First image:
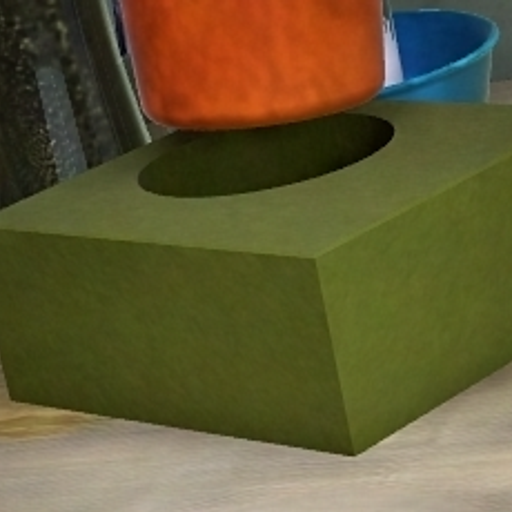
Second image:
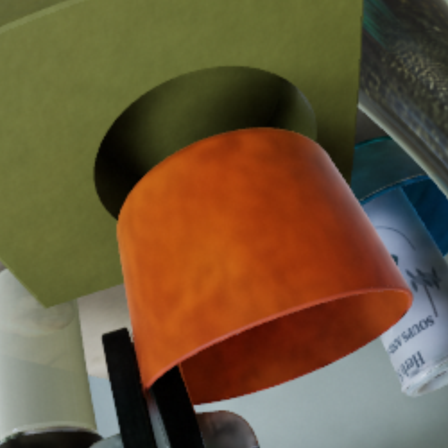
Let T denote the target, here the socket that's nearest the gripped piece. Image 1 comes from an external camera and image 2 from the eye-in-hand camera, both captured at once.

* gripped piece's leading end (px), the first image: (265, 109)
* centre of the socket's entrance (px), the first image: (265, 153)
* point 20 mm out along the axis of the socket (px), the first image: (251, 82)
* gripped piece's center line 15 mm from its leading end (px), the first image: (258, 54)
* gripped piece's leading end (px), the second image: (223, 198)
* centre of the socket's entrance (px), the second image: (210, 164)
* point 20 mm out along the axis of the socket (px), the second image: (230, 213)
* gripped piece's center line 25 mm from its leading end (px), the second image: (251, 271)
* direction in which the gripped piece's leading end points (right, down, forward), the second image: [-0.27, -0.84, 0.47]
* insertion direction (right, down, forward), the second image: [-0.24, -0.79, 0.57]
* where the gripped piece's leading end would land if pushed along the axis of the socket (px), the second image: (212, 171)
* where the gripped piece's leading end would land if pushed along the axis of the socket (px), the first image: (273, 149)

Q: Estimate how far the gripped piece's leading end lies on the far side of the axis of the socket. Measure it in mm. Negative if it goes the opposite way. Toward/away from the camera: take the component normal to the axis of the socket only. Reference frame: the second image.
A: 3.6

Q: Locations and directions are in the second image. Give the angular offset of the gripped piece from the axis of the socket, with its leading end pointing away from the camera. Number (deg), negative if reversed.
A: -6

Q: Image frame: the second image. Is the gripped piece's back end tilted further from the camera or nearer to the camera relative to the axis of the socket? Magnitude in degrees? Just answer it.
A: 6 degrees further

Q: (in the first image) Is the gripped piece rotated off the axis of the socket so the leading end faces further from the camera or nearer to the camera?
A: nearer
